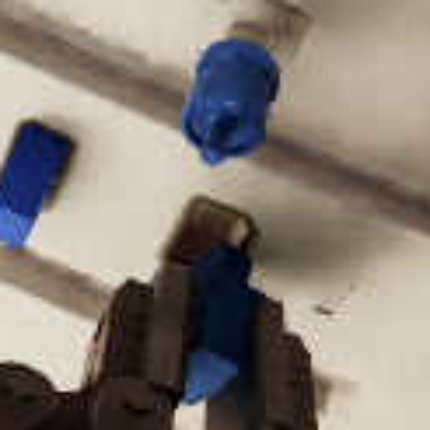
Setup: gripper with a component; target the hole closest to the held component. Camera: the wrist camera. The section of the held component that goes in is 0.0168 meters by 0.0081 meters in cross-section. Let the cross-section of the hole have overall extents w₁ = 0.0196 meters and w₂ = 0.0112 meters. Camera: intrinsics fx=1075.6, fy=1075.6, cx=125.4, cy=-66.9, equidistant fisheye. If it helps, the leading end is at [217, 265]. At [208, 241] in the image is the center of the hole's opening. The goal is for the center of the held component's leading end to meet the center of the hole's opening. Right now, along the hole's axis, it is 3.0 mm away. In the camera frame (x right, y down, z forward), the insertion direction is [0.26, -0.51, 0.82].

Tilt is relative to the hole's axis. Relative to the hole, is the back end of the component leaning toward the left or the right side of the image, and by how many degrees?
Toward the right side, 4 degrees
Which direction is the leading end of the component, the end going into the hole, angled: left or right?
left
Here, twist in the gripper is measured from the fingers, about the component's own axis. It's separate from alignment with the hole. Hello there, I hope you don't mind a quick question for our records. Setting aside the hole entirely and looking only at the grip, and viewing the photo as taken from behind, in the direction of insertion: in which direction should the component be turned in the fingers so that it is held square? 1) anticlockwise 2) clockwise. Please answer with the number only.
1
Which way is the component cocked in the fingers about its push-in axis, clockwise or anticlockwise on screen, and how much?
clockwise, 14°
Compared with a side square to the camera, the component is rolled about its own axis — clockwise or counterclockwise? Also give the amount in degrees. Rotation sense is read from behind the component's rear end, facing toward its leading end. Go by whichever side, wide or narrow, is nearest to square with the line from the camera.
Clockwise, 29°
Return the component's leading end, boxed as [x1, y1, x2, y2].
[180, 240, 251, 285]
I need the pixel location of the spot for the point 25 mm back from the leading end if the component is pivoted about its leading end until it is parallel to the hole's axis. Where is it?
[189, 366]
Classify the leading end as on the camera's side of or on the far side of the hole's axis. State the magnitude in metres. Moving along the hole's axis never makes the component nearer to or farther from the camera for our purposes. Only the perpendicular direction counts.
Far side, 0.003 m
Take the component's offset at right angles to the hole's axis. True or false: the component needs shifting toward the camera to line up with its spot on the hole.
True
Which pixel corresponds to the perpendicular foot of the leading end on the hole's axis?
[205, 253]
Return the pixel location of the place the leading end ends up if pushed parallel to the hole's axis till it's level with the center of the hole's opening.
[220, 254]
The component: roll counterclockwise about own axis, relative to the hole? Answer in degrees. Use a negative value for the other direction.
-14
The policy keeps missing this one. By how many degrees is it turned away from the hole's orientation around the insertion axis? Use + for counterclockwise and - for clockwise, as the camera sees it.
-14°
